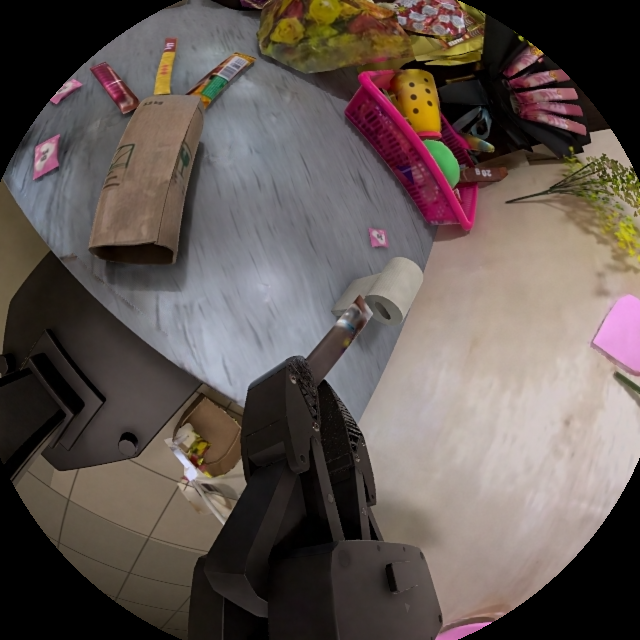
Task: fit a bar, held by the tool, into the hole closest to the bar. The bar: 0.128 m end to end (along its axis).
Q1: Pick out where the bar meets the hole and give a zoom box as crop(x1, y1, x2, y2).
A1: crop(310, 270, 440, 400)
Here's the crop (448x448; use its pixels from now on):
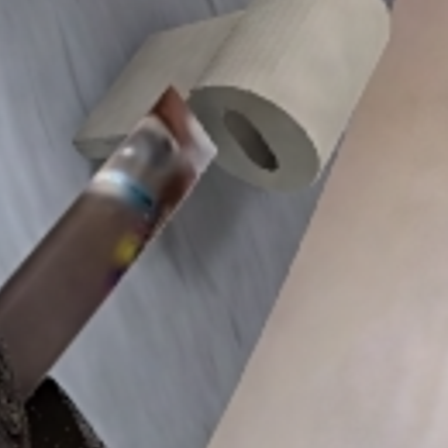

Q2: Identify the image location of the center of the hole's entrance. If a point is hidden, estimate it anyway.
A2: (250, 140)

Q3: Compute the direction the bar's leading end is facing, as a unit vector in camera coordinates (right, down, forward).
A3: [0.61, -0.70, 0.37]

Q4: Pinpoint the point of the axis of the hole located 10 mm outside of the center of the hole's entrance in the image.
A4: (232, 170)

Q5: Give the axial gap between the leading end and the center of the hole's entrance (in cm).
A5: 0.66 cm

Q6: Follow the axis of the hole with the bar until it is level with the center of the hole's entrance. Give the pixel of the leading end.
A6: (207, 99)

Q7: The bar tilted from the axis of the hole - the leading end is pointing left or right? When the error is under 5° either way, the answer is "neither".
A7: neither

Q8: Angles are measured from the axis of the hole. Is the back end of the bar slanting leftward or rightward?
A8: It slants leftward.

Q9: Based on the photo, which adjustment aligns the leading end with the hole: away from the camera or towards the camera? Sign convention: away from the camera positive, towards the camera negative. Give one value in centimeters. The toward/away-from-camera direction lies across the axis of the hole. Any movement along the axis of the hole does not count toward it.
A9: 0.55

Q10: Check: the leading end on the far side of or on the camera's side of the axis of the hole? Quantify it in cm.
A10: Camera's side, 0.55 cm
